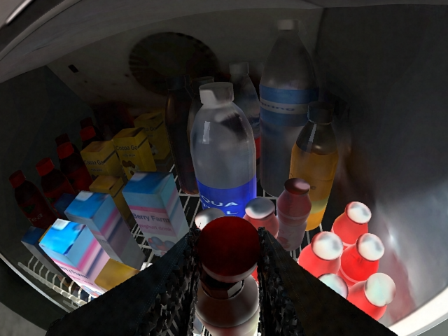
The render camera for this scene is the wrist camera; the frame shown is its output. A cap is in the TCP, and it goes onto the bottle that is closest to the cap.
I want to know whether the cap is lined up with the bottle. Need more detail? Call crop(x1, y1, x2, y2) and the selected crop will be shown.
crop(180, 200, 300, 320)
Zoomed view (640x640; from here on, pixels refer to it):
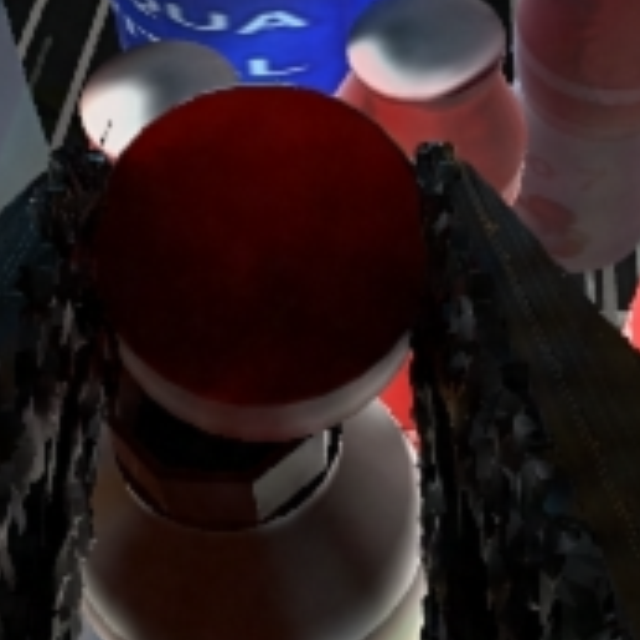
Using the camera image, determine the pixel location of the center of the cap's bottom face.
(265, 282)
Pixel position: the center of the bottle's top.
(214, 381)
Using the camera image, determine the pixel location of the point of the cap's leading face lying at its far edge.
(237, 136)
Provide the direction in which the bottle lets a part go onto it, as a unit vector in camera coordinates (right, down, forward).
[0.09, 0.82, 0.56]
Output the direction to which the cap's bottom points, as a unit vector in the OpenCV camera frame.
[0.04, 0.61, 0.79]
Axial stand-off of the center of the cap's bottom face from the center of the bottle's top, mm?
16 mm
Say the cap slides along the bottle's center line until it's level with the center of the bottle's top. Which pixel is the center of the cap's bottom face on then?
(275, 361)
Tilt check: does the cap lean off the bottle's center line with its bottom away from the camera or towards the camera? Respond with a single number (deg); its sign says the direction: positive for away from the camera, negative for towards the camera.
+19
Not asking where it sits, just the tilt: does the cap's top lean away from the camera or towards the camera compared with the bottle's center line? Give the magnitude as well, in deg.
19° towards
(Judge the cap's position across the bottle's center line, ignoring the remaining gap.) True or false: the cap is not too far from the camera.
False
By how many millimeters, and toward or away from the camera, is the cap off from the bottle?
1 mm away from the camera.
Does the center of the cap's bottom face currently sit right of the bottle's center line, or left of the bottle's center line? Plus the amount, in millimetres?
7 mm right
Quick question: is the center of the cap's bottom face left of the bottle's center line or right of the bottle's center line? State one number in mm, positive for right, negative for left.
+7
